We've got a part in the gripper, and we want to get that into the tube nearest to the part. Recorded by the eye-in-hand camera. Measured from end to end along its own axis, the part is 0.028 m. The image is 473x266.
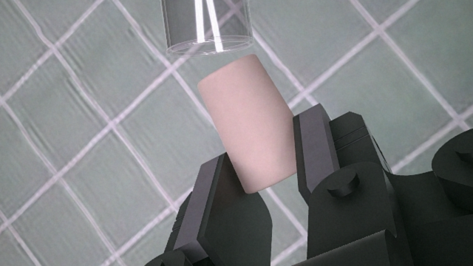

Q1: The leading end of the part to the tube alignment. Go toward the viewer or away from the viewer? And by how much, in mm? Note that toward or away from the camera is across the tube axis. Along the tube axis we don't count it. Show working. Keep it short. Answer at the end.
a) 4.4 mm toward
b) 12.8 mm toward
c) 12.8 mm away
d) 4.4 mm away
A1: Leading end at (225, 68), tube at (211, 50)
Gap along the axis ≈ 4.1 mm
Pushed straight in, it lands at (223, 51)
Its miss has a component of 2.7 px away from the viewer
Scale that way ≈ 0.62 px/mm
Offset = 2.7 / 0.62 = 4.4 mm
=> a
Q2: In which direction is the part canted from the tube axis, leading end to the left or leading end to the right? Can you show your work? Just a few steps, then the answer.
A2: Leading end at (225, 68)
20 mm back along its center line: (266, 145)
If it were straight, that would be at (237, 154)
The difference has a component of 30.3 px to the right
At about 4.33 px/mm, that's 30.3 / 4.33 = 7.0 mm
Its back end leans asin(7.0 / 20) = 20° that way, so its leading end points to the left
=> Left
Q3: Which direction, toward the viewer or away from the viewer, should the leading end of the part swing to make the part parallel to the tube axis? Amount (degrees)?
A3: 1 degree toward
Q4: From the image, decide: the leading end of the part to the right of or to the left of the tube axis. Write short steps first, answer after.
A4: Leading end at (225, 68), tube at (211, 50)
Gap along the axis ≈ 4.1 mm
Pushed straight in, it lands at (223, 51)
Its miss has a component of 11.9 px to the right
Scale that way ≈ 4.42 px/mm
Offset = 11.9 / 4.42 = 2.7 mm
=> Right
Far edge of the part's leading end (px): (225, 72)
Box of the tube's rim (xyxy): [172, 42, 249, 57]
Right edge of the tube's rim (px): (249, 45)
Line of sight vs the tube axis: 82 degrees
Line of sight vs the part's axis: 84 degrees
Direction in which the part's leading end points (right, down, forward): [-0.47, -0.88, -0.01]
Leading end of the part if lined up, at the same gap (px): (213, 68)
